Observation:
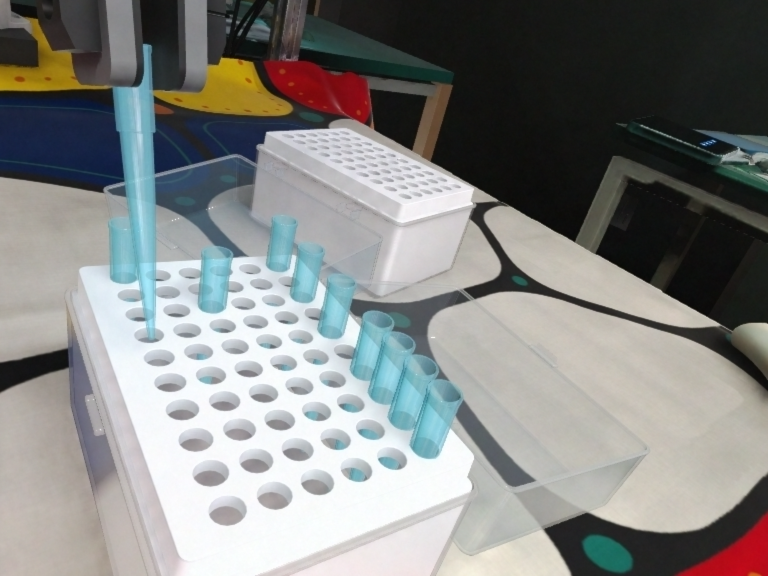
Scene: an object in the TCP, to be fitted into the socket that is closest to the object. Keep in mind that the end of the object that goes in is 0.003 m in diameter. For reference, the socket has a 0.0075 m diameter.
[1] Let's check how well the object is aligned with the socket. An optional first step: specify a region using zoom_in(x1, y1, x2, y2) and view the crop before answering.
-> zoom_in(50, 200, 270, 420)
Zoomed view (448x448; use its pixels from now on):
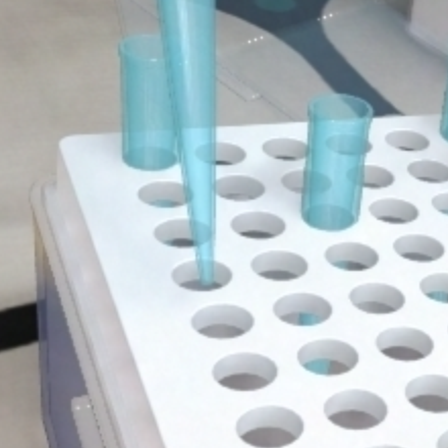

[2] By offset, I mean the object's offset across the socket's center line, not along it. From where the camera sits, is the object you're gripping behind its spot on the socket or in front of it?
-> In front

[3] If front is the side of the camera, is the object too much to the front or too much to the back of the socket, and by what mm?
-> Too much to the front, 1.1 mm.

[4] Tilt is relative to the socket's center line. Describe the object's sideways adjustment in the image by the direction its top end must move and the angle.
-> Right, 7°

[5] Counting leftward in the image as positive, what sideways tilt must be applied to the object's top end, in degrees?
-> -7°

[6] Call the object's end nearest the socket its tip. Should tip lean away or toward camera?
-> away

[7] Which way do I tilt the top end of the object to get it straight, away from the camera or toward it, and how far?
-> Toward the camera, 15 degrees

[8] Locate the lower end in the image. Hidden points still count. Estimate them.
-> (207, 282)

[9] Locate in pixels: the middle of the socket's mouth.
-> (222, 319)

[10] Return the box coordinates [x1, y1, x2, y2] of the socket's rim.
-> [191, 302, 253, 337]

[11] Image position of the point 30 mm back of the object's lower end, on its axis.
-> (189, 50)

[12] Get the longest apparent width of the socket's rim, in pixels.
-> 61 px

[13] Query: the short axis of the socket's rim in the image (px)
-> 35 px

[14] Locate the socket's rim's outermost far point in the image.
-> (223, 302)

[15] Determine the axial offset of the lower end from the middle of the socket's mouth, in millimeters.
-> 6.8 mm

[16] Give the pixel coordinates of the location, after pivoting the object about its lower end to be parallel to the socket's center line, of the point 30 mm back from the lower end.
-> (221, 72)

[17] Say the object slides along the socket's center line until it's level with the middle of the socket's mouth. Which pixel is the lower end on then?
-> (204, 324)
